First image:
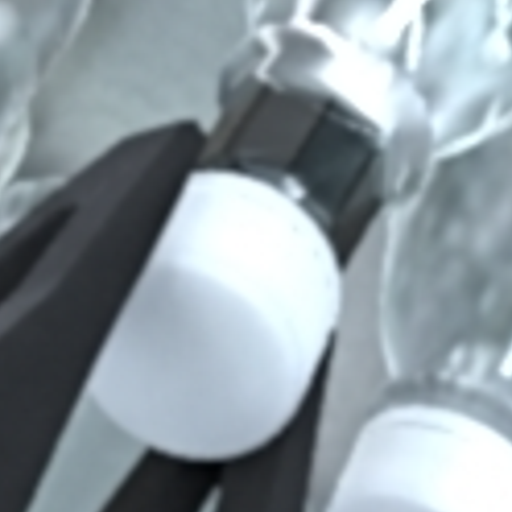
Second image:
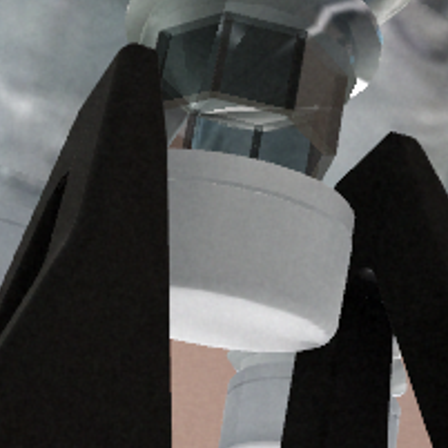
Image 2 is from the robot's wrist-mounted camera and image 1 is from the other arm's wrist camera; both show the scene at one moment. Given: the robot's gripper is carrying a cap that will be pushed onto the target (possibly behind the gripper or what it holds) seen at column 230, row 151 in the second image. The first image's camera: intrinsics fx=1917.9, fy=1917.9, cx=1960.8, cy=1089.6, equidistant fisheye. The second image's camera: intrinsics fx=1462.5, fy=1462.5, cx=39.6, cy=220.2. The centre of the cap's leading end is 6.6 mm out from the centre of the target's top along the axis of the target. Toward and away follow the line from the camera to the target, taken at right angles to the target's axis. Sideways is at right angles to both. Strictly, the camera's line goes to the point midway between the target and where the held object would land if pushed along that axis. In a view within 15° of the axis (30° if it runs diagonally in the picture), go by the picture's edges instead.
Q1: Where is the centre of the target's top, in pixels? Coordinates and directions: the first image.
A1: (261, 224)
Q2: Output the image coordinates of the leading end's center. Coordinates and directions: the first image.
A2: (228, 275)
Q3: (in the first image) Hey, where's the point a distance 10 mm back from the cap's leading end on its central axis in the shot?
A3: (196, 338)
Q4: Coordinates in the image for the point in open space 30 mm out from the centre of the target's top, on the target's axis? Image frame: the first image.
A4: (139, 446)
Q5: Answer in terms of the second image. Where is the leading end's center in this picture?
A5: (223, 194)
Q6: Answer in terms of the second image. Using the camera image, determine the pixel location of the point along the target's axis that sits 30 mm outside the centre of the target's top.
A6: (185, 396)
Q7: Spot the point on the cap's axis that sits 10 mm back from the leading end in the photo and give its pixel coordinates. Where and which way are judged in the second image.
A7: (207, 282)
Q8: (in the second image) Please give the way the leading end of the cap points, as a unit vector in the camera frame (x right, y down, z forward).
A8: [0.20, -0.94, 0.26]
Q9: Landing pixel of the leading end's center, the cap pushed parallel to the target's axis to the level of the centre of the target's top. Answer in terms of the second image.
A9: (232, 144)
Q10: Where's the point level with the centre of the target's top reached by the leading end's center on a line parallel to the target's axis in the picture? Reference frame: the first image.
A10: (255, 229)
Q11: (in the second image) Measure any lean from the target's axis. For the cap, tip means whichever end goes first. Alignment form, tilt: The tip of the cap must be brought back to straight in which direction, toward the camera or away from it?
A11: The tip must be brought back 12.3° away from the camera.
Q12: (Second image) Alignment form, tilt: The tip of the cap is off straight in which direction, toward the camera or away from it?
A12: The tip is off straight by 12.3° toward the camera.
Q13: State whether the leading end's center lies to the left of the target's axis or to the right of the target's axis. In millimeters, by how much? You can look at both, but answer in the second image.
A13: 0 mm
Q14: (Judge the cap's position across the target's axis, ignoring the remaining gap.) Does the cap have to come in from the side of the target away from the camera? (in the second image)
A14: No
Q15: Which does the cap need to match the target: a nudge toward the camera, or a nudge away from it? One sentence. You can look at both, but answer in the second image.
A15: It needs a nudge away from the camera.
